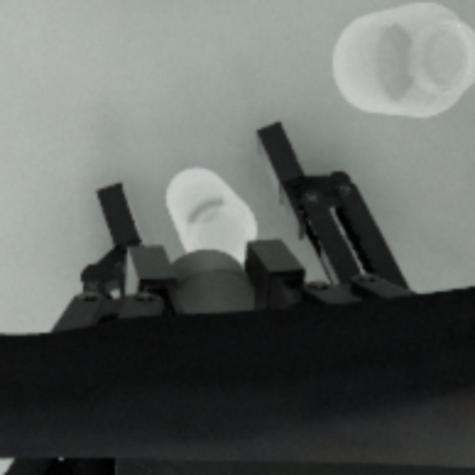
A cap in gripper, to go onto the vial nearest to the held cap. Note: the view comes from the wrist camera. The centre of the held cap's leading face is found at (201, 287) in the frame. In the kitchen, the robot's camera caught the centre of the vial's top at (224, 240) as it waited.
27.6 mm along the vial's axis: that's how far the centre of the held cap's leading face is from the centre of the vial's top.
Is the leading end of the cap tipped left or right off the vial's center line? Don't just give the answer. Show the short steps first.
Leading end at (201, 287)
10 mm back along its center line: (210, 306)
If it were straight, that would be at (205, 298)
The difference has a component of 4.7 px right
At about 4.65 px/mm, that's 4.7 / 4.65 = 1.0 mm
Its back end leans asin(1.0 / 10) = 6° that way, so its leading end points left
=> left

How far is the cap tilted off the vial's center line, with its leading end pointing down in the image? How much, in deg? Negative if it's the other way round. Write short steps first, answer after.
Leading end at (201, 287)
10 mm back along its center line: (210, 306)
If it were straight, that would be at (205, 298)
The difference has a component of 9.4 px down in the image
At about 4.34 px/mm, that's 9.4 / 4.34 = 2.2 mm
Its back end leans asin(2.2 / 10) = 13° that way, so its leading end points up in the image
=> -13

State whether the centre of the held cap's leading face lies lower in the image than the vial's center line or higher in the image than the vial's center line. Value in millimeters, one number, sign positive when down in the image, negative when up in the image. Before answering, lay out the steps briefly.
Leading end at (201, 287), vial at (224, 240)
Gap along the axis ≈ 27.6 mm
Pushed straight on, it lands at (191, 263)
Its miss has a component of 21.2 px down in the image
Scale that way ≈ 3.75 px/mm
Offset = 21.2 / 3.75 = 5.7 mm
=> 5.7

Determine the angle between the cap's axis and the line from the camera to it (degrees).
28

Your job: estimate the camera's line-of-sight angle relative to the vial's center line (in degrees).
13

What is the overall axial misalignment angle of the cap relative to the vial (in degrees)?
14
